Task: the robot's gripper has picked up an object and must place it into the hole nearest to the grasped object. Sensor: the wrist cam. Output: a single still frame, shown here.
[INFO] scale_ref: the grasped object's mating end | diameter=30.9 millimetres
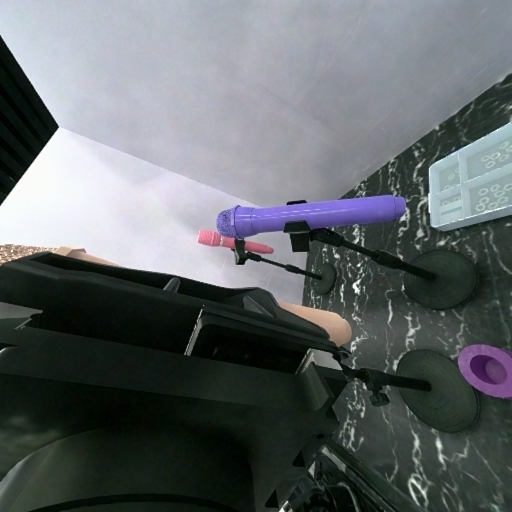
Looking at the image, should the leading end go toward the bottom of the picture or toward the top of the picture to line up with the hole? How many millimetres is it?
Down, 4.6 mm
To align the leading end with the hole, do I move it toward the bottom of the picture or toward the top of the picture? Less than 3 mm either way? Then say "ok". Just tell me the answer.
Down
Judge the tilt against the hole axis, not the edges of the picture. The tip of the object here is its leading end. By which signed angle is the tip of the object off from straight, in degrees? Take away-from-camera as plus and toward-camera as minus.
+6.1°
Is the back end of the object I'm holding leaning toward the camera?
Yes.
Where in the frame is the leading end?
[342, 331]
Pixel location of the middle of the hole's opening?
[487, 369]
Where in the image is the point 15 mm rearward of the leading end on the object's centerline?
[330, 329]
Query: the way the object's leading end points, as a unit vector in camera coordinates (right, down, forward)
[0.89, 0.24, 0.38]
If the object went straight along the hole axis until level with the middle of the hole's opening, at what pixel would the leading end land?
[486, 364]
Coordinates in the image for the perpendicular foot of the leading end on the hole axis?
[341, 336]
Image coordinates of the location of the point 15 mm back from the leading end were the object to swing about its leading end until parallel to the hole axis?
[328, 327]
